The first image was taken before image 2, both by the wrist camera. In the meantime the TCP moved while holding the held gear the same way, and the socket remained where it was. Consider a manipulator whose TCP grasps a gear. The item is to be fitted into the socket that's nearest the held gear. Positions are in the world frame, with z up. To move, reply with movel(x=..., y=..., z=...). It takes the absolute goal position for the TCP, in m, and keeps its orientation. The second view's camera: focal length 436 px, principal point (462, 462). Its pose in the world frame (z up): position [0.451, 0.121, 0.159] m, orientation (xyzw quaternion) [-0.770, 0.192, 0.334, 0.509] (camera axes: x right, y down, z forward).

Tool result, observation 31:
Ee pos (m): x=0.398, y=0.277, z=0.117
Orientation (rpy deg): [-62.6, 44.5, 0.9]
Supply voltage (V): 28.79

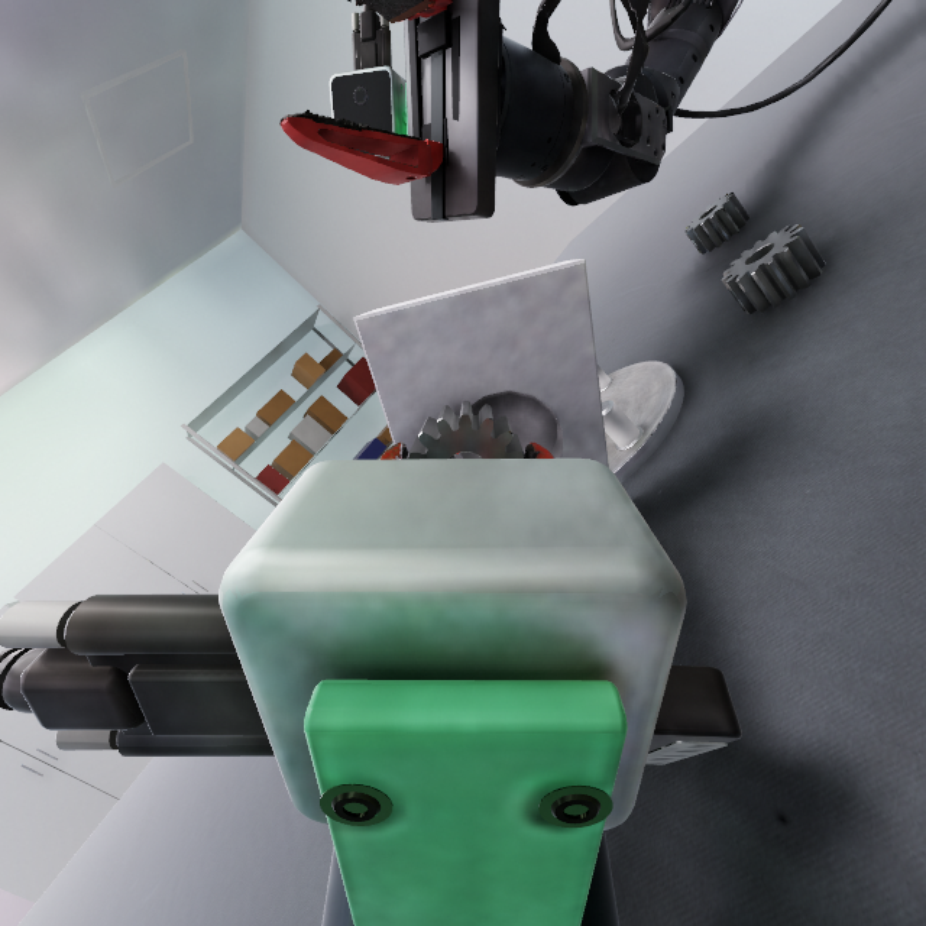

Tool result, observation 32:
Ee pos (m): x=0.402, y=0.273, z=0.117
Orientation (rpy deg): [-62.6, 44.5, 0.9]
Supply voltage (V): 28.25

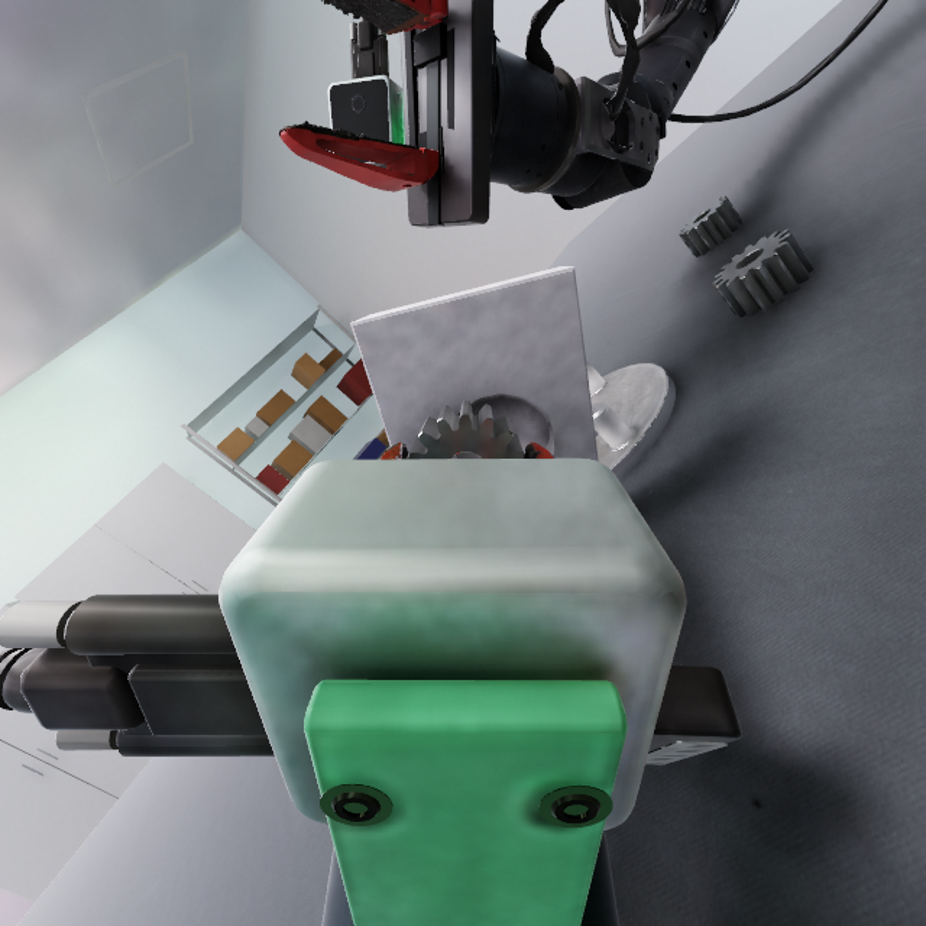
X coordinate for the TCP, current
0.402 m
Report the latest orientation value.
[-62.6, 44.5, 0.9]
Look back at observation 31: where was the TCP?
x=0.398, y=0.277, z=0.117
